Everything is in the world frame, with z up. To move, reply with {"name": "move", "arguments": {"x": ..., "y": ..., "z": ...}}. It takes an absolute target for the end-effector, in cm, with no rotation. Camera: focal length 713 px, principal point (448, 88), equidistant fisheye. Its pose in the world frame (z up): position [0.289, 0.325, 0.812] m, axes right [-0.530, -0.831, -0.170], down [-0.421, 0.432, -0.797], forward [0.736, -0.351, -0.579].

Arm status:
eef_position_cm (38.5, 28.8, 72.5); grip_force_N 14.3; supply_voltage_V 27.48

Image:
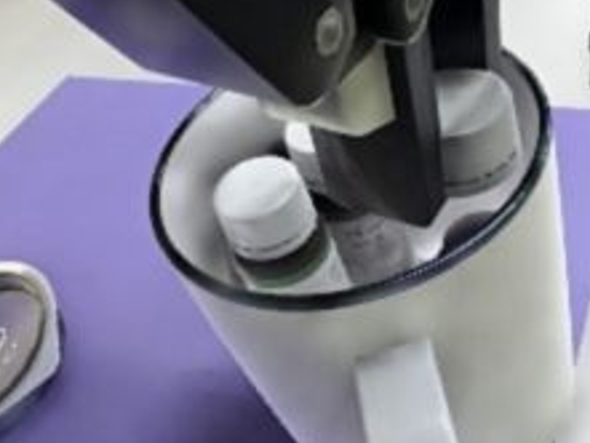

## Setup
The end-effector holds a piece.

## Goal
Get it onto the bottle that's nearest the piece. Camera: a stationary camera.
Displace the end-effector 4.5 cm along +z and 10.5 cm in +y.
{"name": "move", "arguments": {"x": 38.5, "y": 39.3, "z": 77.0}}

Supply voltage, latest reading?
27.48 V

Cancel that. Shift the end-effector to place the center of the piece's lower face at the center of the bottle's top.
{"name": "move", "arguments": {"x": 38.5, "y": 28.8, "z": 70.3}}
